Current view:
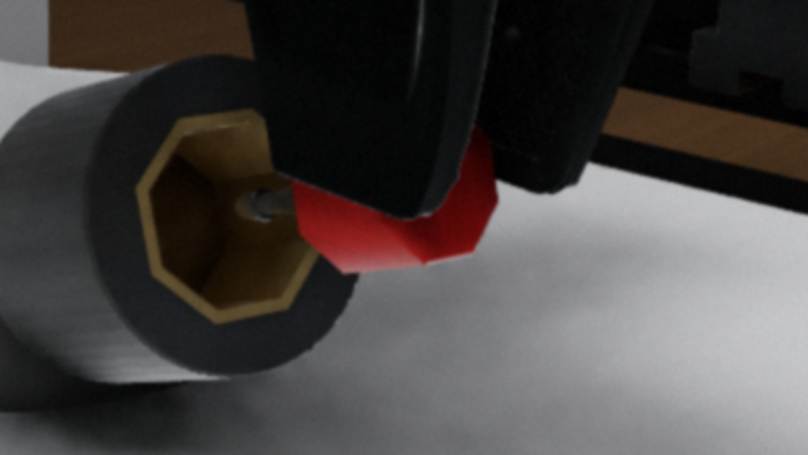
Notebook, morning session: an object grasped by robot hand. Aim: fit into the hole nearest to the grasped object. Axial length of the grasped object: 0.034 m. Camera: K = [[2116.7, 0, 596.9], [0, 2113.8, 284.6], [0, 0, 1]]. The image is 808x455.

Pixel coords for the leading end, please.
(240, 207)
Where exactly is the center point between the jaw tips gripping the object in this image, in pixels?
(429, 208)
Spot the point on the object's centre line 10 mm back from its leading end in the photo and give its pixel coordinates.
(295, 200)
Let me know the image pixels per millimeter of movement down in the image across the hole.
8.6
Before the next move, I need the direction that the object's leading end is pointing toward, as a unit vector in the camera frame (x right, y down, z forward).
[-0.72, 0.06, 0.69]
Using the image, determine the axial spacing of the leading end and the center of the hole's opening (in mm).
2
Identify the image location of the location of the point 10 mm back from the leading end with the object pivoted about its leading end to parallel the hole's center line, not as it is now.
(287, 200)
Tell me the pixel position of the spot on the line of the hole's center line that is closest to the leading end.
(245, 213)
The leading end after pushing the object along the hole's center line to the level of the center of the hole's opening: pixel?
(229, 209)
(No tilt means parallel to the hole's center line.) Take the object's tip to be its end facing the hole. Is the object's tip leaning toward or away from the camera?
It's leaning toward the camera.
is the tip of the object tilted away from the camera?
no
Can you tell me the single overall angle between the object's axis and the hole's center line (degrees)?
5.8
